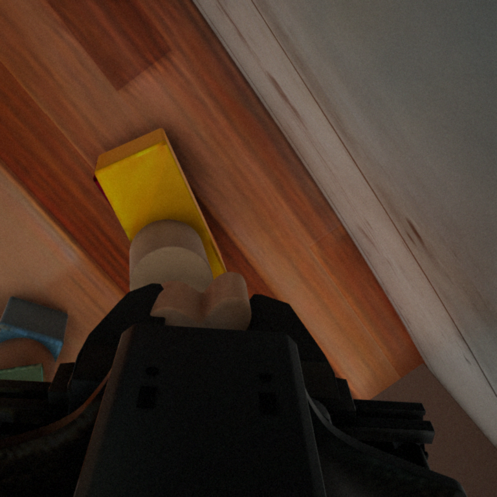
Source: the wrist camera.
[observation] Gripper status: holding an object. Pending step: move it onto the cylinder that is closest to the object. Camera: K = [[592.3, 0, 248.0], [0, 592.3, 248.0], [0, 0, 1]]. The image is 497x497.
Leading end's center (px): (207, 318)
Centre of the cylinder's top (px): (172, 285)
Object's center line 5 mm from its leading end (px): (207, 324)
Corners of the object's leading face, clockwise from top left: (155, 283), (243, 268), (257, 352), (172, 367)
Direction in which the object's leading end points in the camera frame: [-0.05, -0.21, 0.98]
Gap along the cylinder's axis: 31 mm
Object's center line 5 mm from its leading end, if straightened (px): (209, 326)
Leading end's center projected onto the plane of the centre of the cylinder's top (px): (196, 276)
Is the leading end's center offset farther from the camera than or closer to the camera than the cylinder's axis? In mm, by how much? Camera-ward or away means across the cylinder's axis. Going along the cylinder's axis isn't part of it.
Closer, 1 mm
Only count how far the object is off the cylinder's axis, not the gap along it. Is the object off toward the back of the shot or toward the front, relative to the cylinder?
Toward the front
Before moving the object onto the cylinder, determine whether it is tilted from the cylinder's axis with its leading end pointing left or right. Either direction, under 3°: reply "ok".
Right
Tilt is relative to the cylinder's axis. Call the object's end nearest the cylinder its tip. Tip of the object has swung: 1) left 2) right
2
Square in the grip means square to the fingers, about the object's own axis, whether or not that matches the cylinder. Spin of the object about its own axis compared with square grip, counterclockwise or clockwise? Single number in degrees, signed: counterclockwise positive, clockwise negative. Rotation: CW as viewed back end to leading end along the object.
14
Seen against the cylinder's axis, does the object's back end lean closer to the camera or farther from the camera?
Closer
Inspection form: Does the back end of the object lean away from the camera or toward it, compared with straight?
The back end leans 10° toward the camera.
